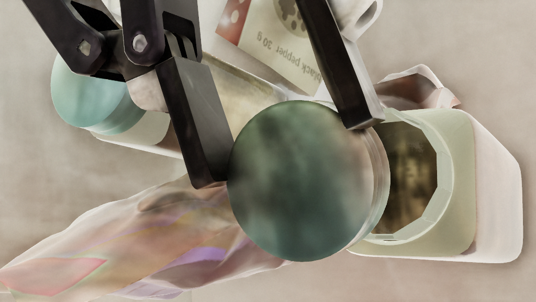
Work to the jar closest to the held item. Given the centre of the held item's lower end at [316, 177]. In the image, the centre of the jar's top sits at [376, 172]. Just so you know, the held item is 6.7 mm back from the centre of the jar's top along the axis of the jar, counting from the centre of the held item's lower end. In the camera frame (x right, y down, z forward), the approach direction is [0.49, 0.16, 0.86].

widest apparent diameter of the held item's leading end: 153 px
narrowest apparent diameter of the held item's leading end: 140 px
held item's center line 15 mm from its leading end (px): [296, 180]
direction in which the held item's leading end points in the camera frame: [0.43, -0.02, 0.90]
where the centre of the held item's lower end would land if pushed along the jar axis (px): [325, 179]

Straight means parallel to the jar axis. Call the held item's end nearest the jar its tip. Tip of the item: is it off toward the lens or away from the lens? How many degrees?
Away from the lens, 7°

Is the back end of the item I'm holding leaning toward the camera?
Yes.

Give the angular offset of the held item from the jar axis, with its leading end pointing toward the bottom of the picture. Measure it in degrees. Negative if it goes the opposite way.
-8

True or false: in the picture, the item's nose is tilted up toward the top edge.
True

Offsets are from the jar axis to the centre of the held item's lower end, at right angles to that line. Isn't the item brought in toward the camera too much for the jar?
No

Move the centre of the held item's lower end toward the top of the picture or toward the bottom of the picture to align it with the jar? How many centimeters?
up, 0.67 cm

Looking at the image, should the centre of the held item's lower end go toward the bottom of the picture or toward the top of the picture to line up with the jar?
up
